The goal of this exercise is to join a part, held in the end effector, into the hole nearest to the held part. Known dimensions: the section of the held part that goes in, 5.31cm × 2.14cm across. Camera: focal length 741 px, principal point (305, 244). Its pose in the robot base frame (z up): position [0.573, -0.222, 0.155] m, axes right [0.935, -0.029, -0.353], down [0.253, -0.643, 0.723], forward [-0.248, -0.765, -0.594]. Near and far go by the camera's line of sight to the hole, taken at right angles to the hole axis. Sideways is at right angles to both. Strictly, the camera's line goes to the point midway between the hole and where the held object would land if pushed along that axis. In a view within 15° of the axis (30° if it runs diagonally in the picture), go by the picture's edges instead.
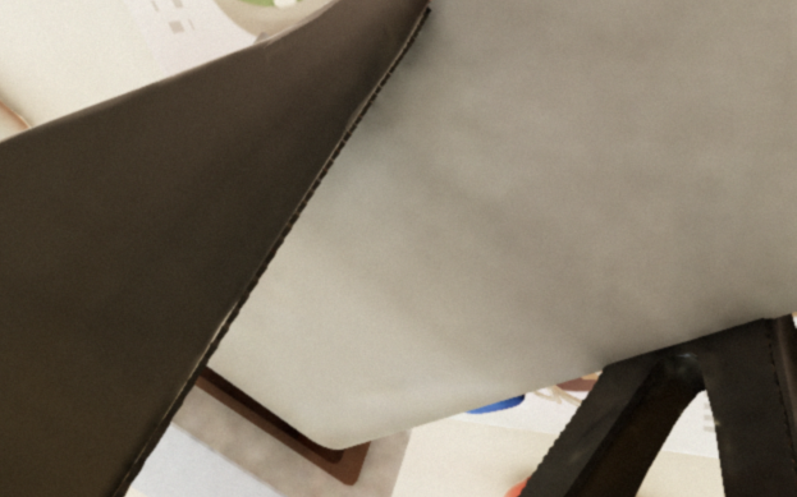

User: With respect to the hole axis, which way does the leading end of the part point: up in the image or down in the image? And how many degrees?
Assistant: Down, 1 deg

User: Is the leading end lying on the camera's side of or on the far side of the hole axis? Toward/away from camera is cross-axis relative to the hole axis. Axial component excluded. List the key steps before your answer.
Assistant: Leading end at (251, 343), hole at (258, 355)
Gap along the axis ≈ 3.4 mm
Pushed straight in, it lands at (243, 348)
Its miss has a component of 9.4 px towards the camera
Scale that way ≈ 4.03 px/mm
Offset = 9.4 / 4.03 = 2.3 mm
Final answer: Camera's side

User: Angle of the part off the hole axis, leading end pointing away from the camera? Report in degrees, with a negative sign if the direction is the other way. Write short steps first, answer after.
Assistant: Leading end at (251, 343)
50 mm back along its center line: (392, 252)
If it were straight, that would be at (399, 257)
The difference has a component of 3.7 px towards the camera
At about 4.52 px/mm, that's 3.7 / 4.52 = 0.8 mm
Its back end leans asin(0.8 / 50) = 1° that way, so its leading end points away from the camera
Final answer: 1

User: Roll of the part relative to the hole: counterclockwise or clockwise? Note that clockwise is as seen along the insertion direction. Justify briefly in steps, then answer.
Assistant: Across its leading end, its midline runs from (154, 273) to (341, 409)
Matched to the hole, that would run from (152, 276) to (343, 406)
So it's rolled about 2° clockwise
Final answer: Clockwise

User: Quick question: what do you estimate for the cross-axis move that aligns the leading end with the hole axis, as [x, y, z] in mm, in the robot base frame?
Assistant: [3.1, -2.2, -0.5]

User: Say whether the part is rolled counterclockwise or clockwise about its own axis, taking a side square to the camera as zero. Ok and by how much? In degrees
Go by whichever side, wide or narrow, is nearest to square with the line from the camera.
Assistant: Counterclockwise, 25 deg

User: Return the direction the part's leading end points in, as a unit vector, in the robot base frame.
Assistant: [-0.56, -0.83, 0.00]
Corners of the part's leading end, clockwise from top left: (180, 237), (358, 370), (323, 452), (126, 312)
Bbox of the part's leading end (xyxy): [126, 237, 358, 452]
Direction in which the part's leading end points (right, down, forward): [-0.50, 0.39, 0.77]
